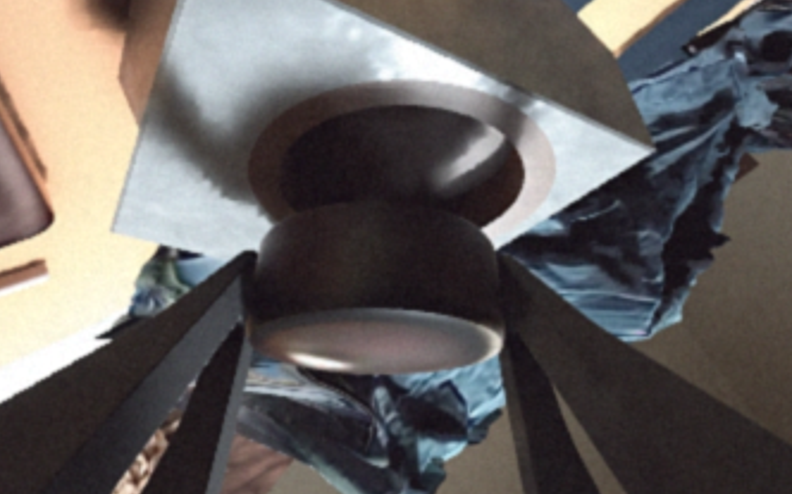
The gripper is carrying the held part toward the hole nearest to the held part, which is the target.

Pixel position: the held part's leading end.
[377, 257]
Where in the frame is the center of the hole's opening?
[400, 188]
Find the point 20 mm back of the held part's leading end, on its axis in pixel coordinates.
[375, 348]
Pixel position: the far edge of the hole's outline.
[398, 246]
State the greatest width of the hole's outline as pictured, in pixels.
246 px
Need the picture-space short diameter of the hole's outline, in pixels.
141 px
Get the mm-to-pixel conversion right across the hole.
4.4
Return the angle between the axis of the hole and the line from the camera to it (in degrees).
56°
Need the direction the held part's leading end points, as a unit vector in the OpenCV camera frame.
[0.02, -0.80, 0.60]
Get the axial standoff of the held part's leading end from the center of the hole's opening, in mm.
10 mm
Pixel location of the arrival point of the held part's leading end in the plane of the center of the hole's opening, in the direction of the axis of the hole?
[377, 218]
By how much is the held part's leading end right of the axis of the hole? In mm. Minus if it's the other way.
-5
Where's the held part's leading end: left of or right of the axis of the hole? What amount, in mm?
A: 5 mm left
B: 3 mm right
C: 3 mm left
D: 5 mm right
A
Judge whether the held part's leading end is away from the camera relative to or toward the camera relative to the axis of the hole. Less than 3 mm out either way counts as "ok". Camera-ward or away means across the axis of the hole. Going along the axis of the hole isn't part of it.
Away
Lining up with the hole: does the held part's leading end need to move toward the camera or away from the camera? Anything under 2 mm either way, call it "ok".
Toward
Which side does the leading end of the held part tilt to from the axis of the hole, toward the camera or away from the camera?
Toward
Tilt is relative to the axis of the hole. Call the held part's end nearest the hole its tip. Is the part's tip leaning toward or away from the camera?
It's leaning toward the camera.
